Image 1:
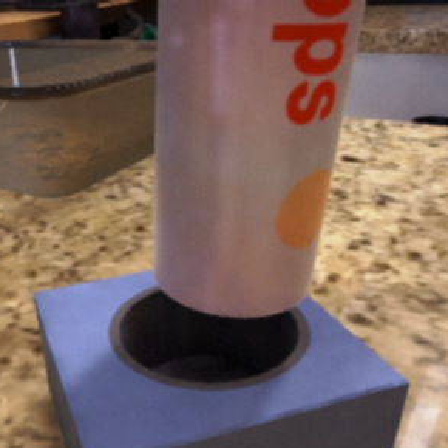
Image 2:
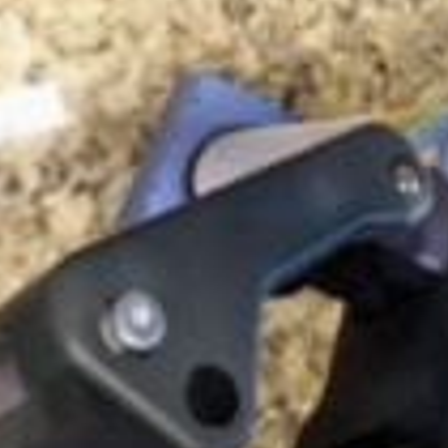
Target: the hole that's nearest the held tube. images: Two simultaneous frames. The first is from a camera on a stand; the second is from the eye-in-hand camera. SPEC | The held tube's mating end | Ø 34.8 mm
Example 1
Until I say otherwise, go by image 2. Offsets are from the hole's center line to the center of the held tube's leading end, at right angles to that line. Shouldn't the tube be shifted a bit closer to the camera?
No
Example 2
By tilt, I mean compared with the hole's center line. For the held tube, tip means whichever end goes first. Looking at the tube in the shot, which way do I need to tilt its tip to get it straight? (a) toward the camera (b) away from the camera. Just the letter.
a
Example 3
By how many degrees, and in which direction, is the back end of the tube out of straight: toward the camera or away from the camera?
3°, toward the camera
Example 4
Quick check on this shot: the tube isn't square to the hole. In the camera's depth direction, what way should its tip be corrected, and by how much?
Toward the camera, 3°
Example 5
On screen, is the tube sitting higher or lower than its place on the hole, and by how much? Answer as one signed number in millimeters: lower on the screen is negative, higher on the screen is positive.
+1.5 mm
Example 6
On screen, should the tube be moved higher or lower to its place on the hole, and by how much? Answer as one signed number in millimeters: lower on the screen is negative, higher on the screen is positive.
-1.5 mm
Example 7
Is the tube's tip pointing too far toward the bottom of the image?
Yes
